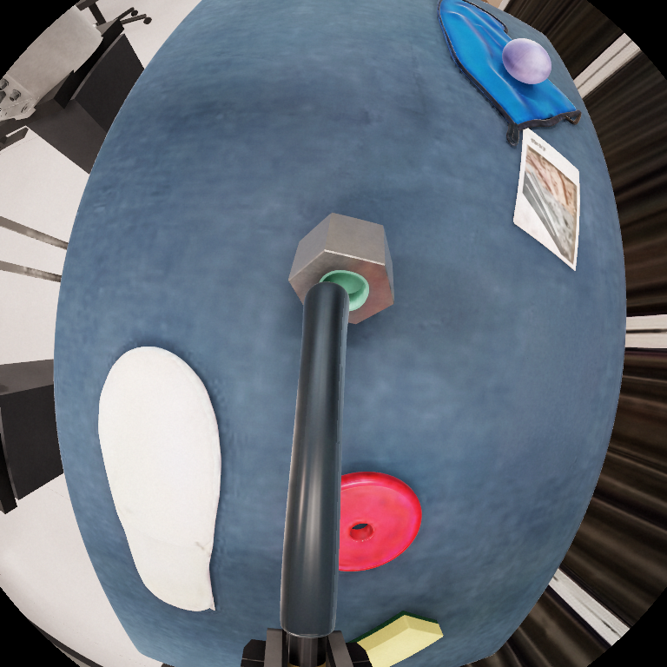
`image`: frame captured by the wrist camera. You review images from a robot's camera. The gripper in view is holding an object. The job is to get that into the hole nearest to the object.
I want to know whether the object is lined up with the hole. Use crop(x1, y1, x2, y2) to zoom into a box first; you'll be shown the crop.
crop(150, 230, 430, 510)
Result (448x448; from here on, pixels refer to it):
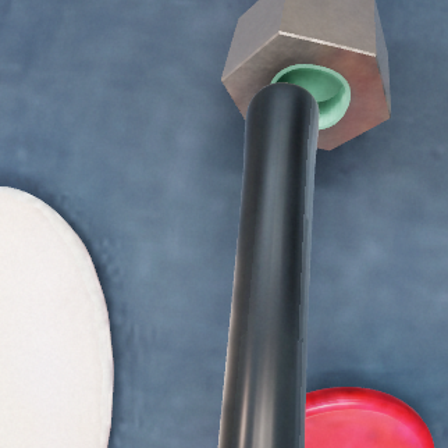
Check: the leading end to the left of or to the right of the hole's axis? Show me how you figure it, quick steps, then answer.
Leading end at [283, 107], hole at [308, 99]
Gap along the axis ≈ 6.5 mm
Pushed straight in, it lands at [285, 90]
Its miss has a component of 23.6 px left
Scale that way ≈ 3.38 px/mm
Offset = 23.6 / 3.38 = 7.0 mm
=> Left
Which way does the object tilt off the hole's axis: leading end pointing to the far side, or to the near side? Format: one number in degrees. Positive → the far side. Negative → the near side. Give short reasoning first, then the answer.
If it were straight, the object would be seen about 49° from end-on
It's seen about 48° from end-on
Its back end leans 49 - 48 = 1° to the near side, so its leading end points to the far side
=> 1
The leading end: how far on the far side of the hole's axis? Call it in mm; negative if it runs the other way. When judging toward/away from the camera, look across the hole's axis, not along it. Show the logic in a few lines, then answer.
Leading end at [283, 107], hole at [308, 99]
Gap along the axis ≈ 6.5 mm
Pushed straight in, it lands at [285, 90]
Its miss has a component of 5.9 px to the near side
Scale that way ≈ 2.28 px/mm
Offset = 5.9 / 2.28 = 2.6 mm
=> -2.6
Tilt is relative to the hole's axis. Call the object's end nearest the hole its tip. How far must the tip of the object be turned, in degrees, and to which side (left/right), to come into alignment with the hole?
3 degrees, right
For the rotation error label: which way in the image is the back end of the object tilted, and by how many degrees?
Right, 3°
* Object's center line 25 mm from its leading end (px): [277, 181]
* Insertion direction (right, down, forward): [0.10, -0.82, 0.56]
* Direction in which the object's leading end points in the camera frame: [0.04, -0.82, 0.57]
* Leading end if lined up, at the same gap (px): [306, 116]
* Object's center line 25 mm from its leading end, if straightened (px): [272, 181]
